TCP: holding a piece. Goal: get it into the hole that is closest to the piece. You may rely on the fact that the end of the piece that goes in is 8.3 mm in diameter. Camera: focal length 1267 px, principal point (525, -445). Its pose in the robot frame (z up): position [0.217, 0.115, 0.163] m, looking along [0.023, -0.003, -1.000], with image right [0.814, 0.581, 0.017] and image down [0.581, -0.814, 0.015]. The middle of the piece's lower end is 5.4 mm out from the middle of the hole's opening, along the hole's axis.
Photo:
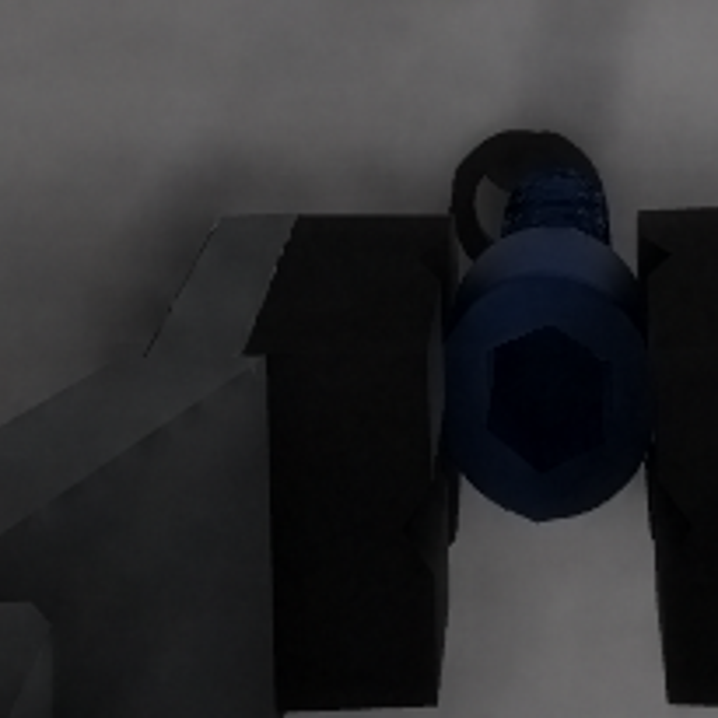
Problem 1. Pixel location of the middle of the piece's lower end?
(556, 219)
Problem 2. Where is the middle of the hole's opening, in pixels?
(527, 205)
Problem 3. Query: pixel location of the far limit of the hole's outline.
(530, 258)
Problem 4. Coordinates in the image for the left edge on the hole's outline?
(474, 209)
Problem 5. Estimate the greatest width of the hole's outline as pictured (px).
107 px
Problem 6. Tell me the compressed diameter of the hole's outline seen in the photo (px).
105 px
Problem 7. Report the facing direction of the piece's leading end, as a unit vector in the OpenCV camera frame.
[0.04, 0.17, 0.98]
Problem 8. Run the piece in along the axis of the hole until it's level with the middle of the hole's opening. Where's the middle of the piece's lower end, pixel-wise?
(553, 184)
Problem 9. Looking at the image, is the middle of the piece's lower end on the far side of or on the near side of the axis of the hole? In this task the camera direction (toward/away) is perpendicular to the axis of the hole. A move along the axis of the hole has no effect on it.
near side
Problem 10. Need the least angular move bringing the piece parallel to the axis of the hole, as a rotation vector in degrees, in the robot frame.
[7, 9, 0]
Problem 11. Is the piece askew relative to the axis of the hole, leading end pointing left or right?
right
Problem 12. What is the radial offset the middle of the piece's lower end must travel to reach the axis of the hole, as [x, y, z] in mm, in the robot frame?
[-0.7, -2.6, 0.0]
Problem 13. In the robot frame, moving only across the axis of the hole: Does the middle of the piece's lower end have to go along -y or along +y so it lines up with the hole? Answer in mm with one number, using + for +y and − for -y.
-2.6
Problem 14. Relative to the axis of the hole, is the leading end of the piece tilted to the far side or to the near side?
far side
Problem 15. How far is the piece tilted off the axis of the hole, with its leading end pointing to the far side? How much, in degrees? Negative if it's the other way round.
11
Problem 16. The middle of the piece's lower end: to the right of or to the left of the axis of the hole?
right
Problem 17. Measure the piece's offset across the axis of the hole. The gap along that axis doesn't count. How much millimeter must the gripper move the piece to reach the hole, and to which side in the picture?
2.2 mm to the left
